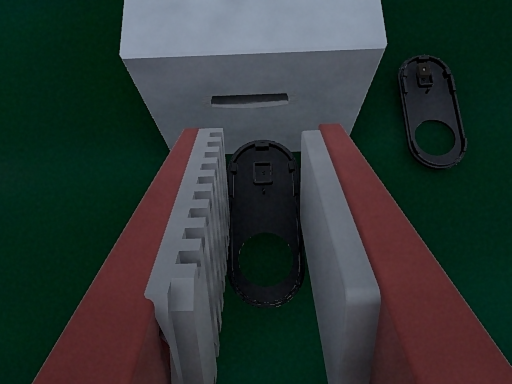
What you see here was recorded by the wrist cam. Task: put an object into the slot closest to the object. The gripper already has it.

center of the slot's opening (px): (249, 101)
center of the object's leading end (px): (261, 139)
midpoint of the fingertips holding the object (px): (263, 177)
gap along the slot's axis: 6.8 mm
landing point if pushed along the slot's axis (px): (260, 109)
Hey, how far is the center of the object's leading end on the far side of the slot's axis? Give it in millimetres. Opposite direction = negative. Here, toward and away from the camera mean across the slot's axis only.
3.4
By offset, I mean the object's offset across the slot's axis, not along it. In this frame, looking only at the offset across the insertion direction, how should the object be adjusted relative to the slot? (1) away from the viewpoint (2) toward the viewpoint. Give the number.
2
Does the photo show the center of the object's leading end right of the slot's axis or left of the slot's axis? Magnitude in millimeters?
right, 2.1 mm
